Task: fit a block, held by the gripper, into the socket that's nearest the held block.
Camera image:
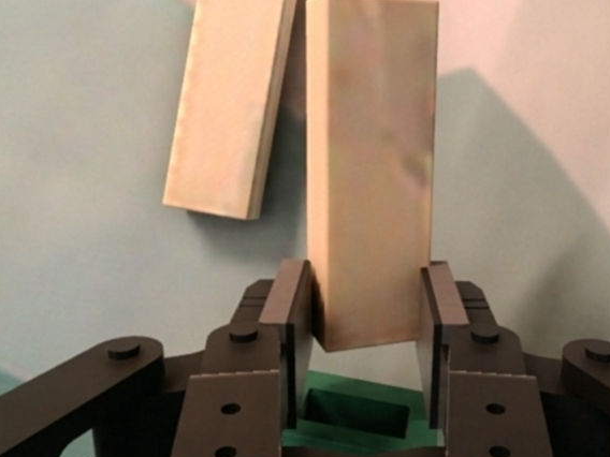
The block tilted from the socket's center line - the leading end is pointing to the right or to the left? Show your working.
Leading end at [367, 335]
50 mm back along its center line: [370, 119]
If it were straight, that would be at [403, 122]
The difference has a component of 33.2 px to the left
At about 4.61 px/mm, that's 33.2 / 4.61 = 7.2 mm
Its rear end leans asin(7.2 / 50) = 8° that way, so its leading end points to the right
So: right

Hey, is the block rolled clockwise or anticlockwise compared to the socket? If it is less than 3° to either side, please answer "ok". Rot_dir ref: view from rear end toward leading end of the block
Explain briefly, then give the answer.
Across its leading end, its midline runs from [315, 342] to [415, 328]
Matched to the socket, that would run from [314, 332] to [420, 337]
So it's rolled about 27° anticlockwise
So: anticlockwise

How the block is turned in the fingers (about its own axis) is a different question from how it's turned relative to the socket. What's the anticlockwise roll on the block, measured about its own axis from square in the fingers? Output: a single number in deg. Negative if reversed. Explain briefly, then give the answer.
Across its leading end, its midline runs from [315, 342] to [415, 328]
Square in the fingers, that would run from [313, 334] to [420, 335]
So it's rolled about 20° anticlockwise
So: 20

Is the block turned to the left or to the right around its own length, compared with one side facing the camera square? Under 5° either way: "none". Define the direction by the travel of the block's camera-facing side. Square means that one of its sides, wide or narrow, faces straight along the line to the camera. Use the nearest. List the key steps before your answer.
Across its leading end, its midline runs from [315, 342] to [415, 328]
Square to the camera, that would run from [313, 334] to [420, 335]
So it's rolled about 20° to the right
So: right

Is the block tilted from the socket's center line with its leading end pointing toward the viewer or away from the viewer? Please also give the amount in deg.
0°
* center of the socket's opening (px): [355, 412]
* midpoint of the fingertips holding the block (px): [365, 310]
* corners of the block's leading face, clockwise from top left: [307, 330], [403, 318], [428, 340], [325, 354]
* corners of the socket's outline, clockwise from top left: [309, 387], [410, 406], [406, 439], [296, 418]
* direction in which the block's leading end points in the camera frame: [-0.02, 0.98, 0.21]
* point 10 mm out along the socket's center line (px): [362, 374]
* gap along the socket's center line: 20.1 mm
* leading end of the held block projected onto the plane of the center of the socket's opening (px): [354, 412]
